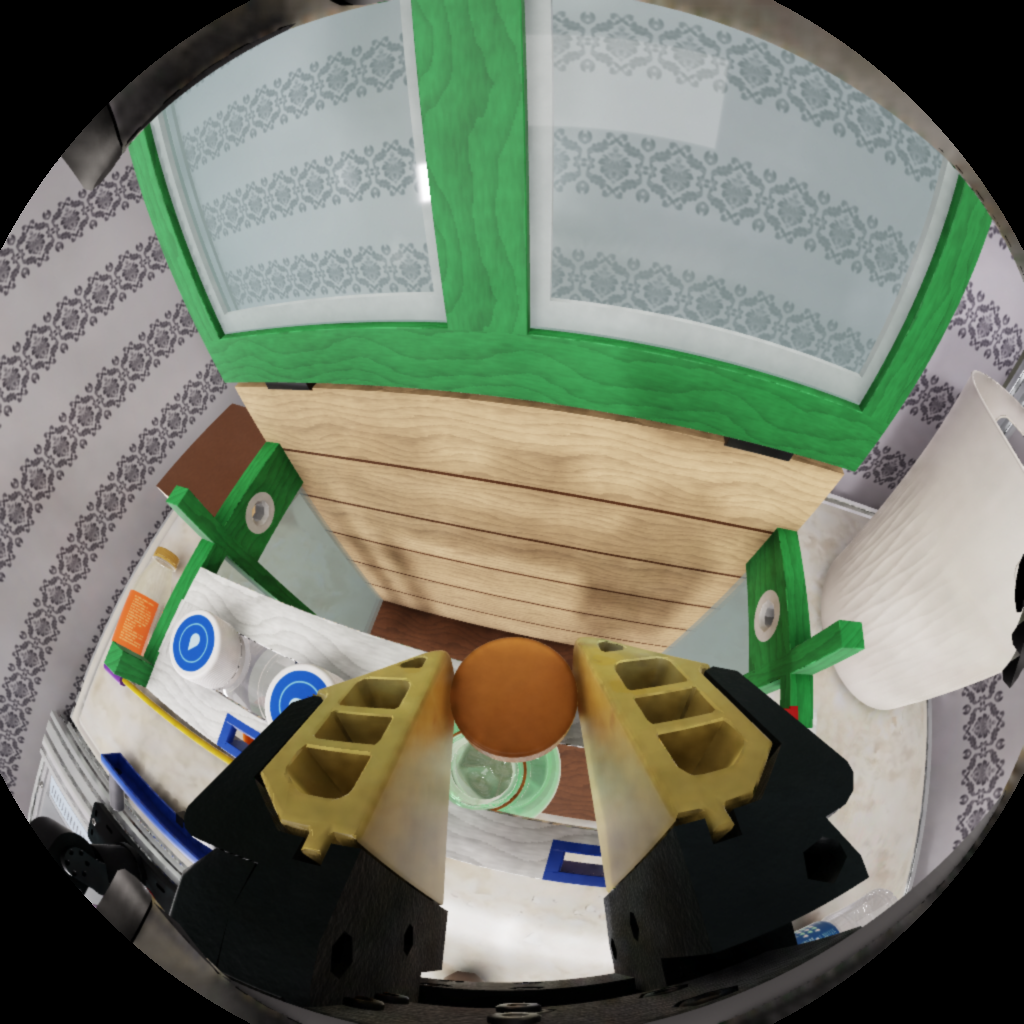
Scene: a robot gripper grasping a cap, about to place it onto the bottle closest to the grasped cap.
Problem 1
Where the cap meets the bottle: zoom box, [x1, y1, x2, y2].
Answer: [380, 590, 660, 870]
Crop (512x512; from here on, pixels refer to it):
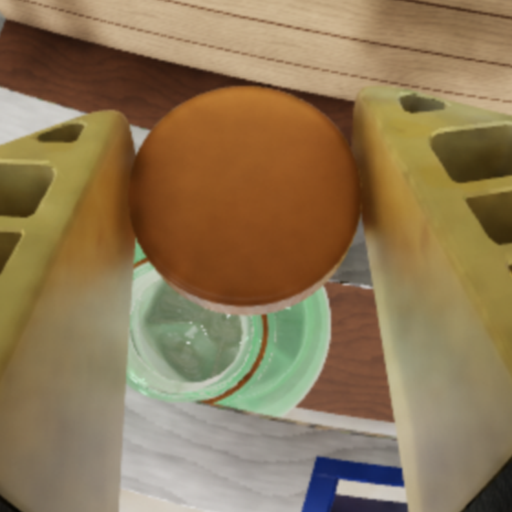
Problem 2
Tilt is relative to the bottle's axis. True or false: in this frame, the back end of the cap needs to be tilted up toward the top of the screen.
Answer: False
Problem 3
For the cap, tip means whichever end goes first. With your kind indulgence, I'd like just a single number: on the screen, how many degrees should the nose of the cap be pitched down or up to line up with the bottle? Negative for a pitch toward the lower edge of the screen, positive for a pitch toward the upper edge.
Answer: +5°
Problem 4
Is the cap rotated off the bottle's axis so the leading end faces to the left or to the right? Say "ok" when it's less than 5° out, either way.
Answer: ok
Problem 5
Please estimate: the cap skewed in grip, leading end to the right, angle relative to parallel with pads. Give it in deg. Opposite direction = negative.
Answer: -1
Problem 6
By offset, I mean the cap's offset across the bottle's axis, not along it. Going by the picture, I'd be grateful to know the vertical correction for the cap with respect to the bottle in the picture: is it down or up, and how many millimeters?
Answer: Down, 18.1 mm
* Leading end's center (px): (246, 210)
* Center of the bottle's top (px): (174, 330)
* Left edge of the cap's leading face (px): (138, 208)
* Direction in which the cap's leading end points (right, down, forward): [0.03, 0.64, 0.77]
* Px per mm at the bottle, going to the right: 6.2
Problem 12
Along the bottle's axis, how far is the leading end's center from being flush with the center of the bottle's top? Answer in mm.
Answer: Can't tell exactly when looking along the axis: probably 15 to 28 mm. A look from the side would settle it.
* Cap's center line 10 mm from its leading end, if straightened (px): (244, 201)
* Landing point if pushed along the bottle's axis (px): (249, 226)
